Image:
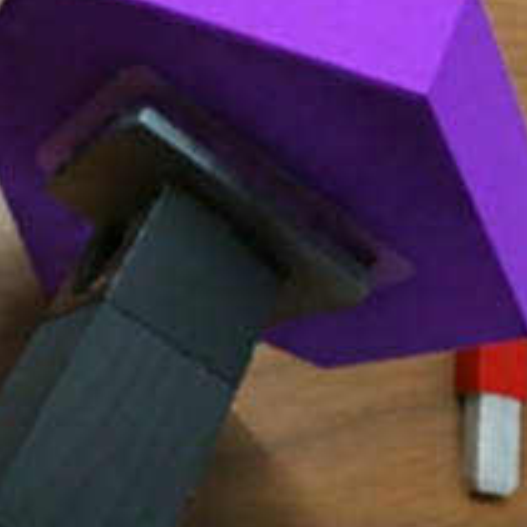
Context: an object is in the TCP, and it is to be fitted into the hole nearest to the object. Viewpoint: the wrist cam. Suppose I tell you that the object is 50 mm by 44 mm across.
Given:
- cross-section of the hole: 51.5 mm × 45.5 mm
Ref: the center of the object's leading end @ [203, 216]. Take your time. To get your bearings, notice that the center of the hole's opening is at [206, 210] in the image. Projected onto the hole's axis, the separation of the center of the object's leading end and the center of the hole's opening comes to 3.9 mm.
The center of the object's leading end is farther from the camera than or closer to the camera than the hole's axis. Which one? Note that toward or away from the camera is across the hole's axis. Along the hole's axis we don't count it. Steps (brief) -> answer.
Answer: Leading end at [203, 216], hole at [206, 210]
Gap along the axis ≈ 3.9 mm
Pushed straight in, it lands at [212, 199]
Its miss has a component of 12.3 px closer to the camera
Scale that way ≈ 2.47 px/mm
Offset = 12.3 / 2.47 = 5.0 mm
Answer: Closer
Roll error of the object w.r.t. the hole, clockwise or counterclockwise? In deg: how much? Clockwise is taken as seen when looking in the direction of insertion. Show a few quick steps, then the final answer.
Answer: Across its leading end, its midline runs from [92, 136] to [308, 293]
Matched to the hole, that would run from [91, 136] to [309, 292]
So it's rolled about 1° clockwise
Answer: Clockwise, 1 deg
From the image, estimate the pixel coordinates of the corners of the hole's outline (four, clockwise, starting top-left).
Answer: [54, 166], [146, 86], [387, 263], [251, 303]
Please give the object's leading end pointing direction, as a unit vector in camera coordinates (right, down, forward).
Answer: [0.45, -0.77, 0.46]
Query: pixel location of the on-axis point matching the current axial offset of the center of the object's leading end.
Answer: [197, 227]
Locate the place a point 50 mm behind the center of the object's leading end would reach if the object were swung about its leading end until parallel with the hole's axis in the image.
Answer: [71, 473]
